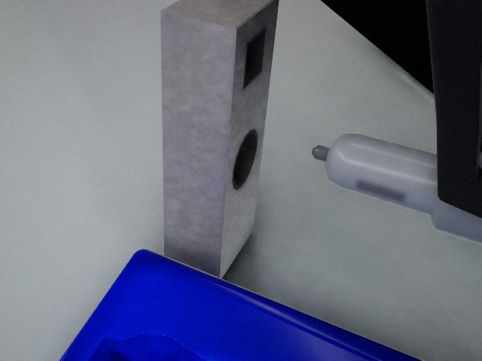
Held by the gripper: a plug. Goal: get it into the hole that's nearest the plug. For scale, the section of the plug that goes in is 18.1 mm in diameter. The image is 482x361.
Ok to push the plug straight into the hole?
Not yet. Shift the plug 9.5 mm toward the bottom of the picture and 2.5 mm away from the viewer. Then push it straight in.
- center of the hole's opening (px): (245, 159)
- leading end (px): (312, 150)
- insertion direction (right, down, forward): [-0.91, -0.29, 0.28]
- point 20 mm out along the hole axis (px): (299, 176)
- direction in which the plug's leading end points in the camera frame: [-0.92, -0.29, 0.28]
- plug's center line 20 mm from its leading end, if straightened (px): (371, 167)
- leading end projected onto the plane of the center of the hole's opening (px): (251, 132)
